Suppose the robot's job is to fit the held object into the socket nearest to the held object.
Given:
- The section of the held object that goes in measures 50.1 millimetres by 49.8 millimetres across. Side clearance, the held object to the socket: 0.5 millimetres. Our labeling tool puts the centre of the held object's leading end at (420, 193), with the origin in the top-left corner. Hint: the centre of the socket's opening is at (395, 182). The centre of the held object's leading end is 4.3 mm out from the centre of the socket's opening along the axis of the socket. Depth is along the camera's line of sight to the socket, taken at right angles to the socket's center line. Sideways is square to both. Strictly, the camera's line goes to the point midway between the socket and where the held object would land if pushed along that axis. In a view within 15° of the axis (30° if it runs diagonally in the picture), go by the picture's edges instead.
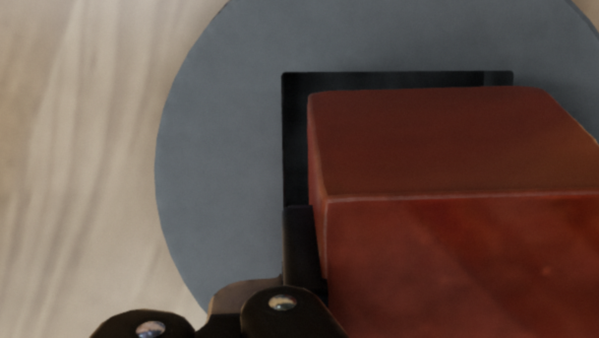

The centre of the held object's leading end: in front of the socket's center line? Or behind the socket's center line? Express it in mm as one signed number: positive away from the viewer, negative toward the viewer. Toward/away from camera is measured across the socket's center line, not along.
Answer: 3.0

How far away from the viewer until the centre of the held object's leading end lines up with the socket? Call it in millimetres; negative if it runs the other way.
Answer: -3.0

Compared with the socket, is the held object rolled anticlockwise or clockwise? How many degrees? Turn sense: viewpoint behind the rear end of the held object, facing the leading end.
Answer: Anticlockwise, 1°

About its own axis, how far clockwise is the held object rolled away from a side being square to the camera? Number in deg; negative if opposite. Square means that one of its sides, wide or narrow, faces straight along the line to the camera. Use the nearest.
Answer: 20

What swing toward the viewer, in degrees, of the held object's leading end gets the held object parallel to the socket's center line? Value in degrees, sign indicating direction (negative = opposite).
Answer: -7

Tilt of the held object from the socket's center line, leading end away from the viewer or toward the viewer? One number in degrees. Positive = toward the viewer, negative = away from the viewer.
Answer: 7
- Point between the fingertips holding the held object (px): (434, 238)
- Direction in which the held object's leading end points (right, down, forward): [-0.01, -0.36, 0.93]
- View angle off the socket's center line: 19°
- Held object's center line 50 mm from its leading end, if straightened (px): (465, 295)
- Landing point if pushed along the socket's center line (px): (417, 187)
